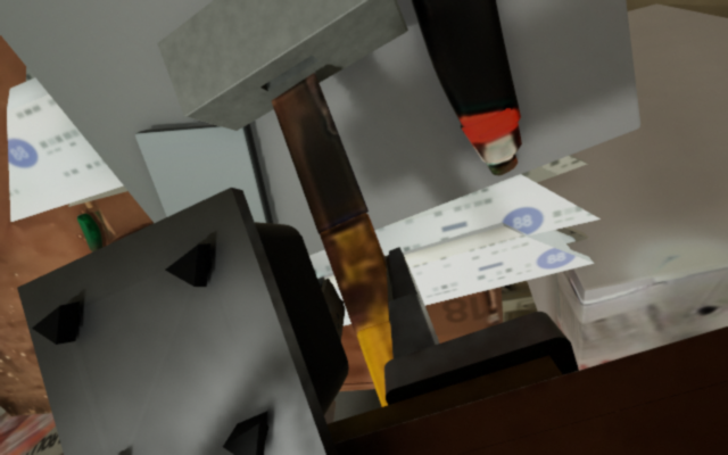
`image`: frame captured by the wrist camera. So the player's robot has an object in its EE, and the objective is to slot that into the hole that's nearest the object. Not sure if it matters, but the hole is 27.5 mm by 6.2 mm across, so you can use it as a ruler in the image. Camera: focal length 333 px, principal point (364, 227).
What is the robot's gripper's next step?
Tilt the object's rear end 7° farther from the camera, pivoting on its leading end. Shift the object 2.3 mm farther from the camera. Then guide it straight in.

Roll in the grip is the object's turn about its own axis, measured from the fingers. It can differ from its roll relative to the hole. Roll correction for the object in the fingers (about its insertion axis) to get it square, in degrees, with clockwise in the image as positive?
9°
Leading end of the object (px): (292, 87)
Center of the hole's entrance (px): (289, 74)
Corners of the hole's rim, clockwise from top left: (259, 87), (312, 54), (318, 60), (268, 91)
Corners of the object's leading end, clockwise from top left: (271, 100), (313, 72), (315, 74), (273, 101)
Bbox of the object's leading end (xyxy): [271, 72, 315, 101]
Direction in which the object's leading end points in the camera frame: [-0.35, -0.92, 0.16]
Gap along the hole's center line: 7.3 mm
